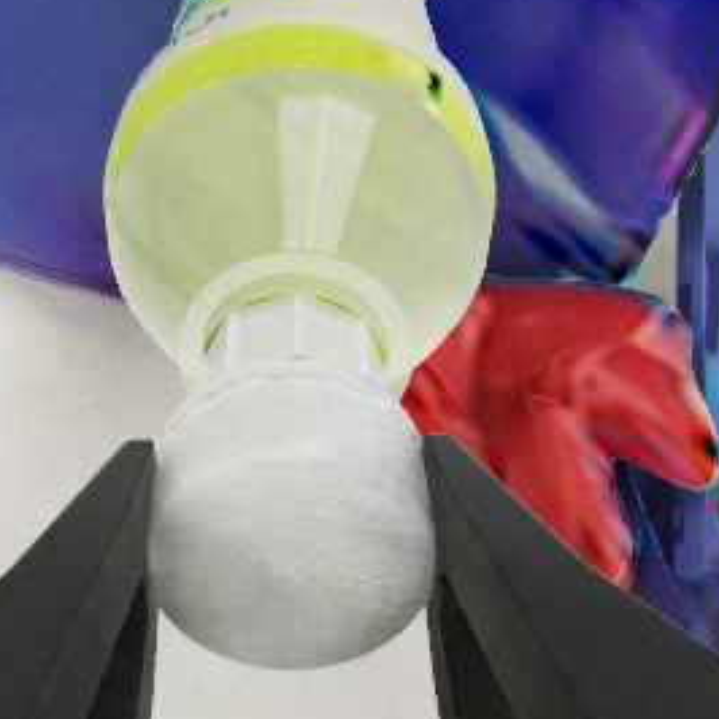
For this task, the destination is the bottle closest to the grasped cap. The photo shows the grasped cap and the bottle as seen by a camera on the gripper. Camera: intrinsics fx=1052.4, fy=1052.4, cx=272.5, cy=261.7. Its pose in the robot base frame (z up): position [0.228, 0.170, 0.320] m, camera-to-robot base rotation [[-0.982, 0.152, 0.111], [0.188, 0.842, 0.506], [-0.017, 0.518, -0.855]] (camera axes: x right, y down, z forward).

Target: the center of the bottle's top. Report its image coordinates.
[294, 426]
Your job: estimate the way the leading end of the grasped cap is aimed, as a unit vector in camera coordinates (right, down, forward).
[0.01, -0.46, 0.89]
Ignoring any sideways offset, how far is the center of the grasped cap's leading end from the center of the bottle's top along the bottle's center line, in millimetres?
9.8 mm
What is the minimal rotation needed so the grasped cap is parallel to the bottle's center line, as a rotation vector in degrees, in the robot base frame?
[-4, 1, 0]
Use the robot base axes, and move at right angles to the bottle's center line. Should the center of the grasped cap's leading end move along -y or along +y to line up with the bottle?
+y
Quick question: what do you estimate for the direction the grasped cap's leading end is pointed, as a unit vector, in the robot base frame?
[0.02, 0.06, -1.00]
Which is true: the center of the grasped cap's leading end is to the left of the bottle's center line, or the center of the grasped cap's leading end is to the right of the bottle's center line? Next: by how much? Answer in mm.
left, 0.5 mm
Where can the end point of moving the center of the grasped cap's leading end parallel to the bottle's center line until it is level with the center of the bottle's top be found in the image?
[290, 416]
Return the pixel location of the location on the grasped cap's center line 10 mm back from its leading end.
[290, 531]
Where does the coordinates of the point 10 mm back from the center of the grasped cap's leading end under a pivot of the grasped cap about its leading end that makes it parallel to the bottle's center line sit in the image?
[290, 535]
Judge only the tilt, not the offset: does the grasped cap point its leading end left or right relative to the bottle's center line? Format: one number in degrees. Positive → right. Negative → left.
-0.5
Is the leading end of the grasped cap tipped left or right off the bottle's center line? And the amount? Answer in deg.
left, 0.5°
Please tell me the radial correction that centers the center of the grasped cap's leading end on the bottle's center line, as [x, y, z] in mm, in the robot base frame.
[-0.2, 1.6, 0.0]
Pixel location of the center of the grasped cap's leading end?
[290, 471]
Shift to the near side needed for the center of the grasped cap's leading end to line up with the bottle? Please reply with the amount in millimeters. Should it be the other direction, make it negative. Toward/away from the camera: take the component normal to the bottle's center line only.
-1.5
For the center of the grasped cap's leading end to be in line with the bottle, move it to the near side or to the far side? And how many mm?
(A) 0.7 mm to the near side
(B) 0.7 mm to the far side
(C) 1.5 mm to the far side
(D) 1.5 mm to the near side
C
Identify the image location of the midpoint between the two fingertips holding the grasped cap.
[289, 480]
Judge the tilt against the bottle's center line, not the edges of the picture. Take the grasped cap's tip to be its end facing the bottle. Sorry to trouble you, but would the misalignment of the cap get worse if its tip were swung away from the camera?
Yes
